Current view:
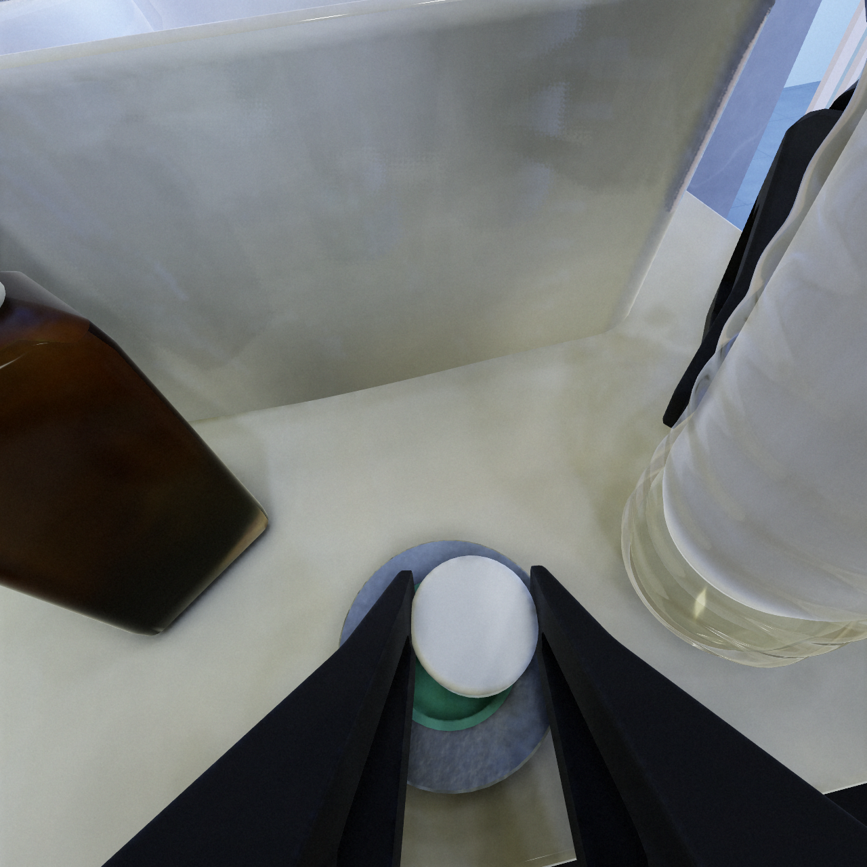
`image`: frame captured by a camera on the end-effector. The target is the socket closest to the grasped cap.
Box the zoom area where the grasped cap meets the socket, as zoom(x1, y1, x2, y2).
zoom(340, 480, 630, 770)
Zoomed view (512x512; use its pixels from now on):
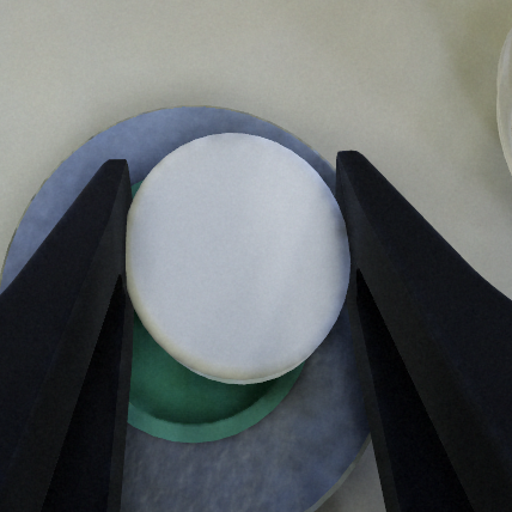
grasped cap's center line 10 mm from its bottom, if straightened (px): (233, 244)

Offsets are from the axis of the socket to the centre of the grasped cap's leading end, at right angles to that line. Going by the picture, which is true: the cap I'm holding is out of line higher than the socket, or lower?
higher

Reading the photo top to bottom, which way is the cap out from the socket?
Toward the top
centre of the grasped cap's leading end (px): (235, 262)

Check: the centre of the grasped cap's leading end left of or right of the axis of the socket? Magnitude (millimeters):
right, 7.1 mm

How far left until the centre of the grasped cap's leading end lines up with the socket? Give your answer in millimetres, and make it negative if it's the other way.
+7.1
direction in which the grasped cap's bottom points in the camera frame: [0.09, 0.54, 0.84]
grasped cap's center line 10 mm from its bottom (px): (234, 251)
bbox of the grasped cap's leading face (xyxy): [133, 157, 341, 383]

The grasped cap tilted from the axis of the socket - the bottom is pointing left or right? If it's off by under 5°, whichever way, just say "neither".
neither

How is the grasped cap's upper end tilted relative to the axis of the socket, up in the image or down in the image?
down
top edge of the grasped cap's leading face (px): (230, 156)
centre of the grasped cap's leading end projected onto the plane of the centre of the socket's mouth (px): (236, 267)

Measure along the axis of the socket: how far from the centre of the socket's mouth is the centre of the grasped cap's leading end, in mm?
Hard to tell when looking along the axis: probably 0 to 8 mm. A look from the side would settle it.
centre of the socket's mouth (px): (190, 292)
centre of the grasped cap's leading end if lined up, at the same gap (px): (188, 286)
